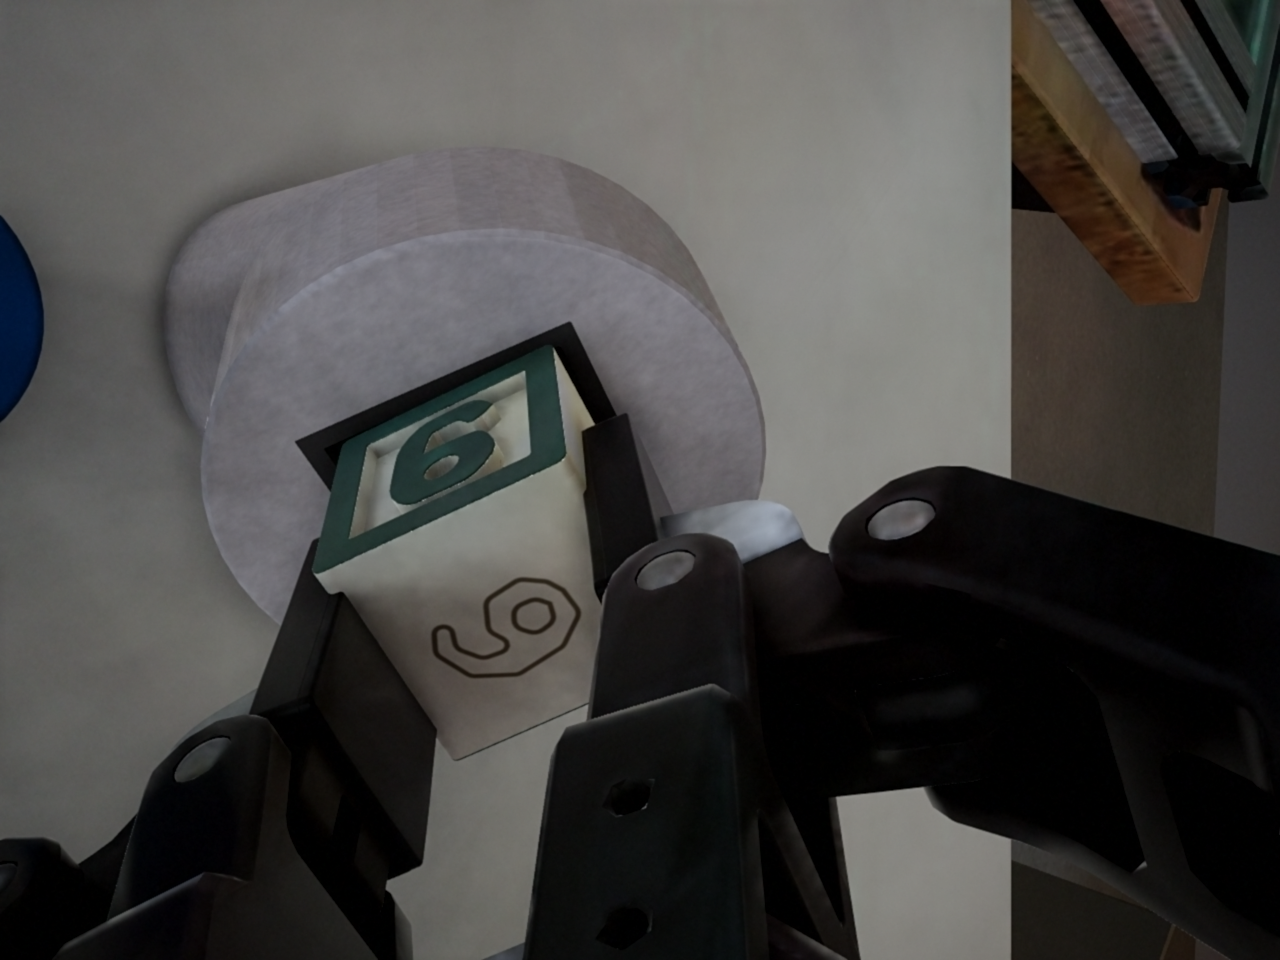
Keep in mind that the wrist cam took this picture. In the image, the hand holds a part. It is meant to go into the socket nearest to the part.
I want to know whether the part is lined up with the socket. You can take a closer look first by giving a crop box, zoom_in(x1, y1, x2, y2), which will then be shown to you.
zoom_in(100, 110, 720, 730)
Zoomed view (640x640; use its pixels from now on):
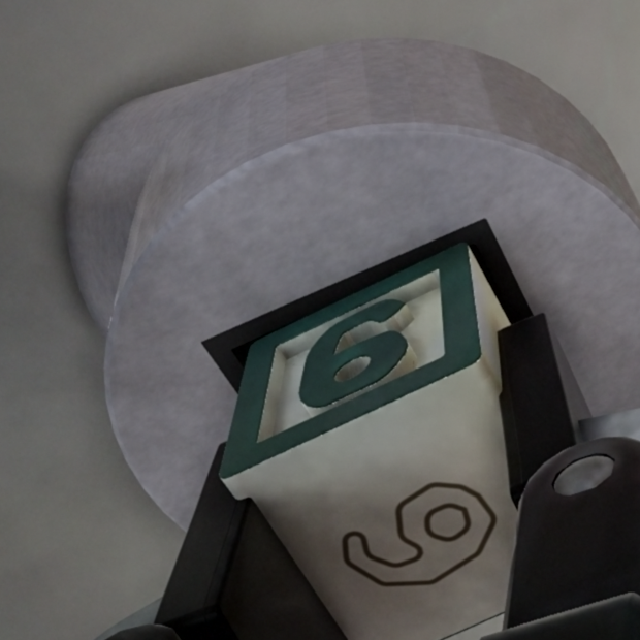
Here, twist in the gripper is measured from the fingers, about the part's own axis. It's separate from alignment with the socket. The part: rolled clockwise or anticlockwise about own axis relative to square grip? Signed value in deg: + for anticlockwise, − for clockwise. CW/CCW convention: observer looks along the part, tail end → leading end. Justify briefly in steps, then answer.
Across its leading end, its midline runs from [311, 435] to [519, 338]
Square in the fingers, that would run from [308, 431] to [521, 342]
So it's rolled about 2° anticlockwise
So: 2
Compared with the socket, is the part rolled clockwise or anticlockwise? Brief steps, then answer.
Across its leading end, its midline runs from [311, 435] to [519, 338]
Matched to the socket, that would run from [308, 431] to [521, 342]
So it's rolled about 2° anticlockwise
So: anticlockwise
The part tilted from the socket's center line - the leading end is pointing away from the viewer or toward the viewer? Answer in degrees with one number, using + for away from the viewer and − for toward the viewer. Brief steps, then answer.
If it were straight, the part would be seen about 36° from end-on
It's seen about 29° from end-on
Its tail end leans 36 - 29 = 7° toward the viewer, so its leading end points away from the viewer
So: 7
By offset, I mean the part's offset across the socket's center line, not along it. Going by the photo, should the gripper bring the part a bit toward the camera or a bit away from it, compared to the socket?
A bit away from the camera, 3.9 mm.
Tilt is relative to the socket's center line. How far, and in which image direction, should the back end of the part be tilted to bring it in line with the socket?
3° to the right
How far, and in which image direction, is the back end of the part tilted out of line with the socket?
3° to the left
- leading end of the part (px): [414, 387]
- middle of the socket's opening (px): [409, 394]
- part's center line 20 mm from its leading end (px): [417, 475]
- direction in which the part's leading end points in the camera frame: [-0.12, -0.49, 0.86]
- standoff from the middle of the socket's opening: 3.9 mm
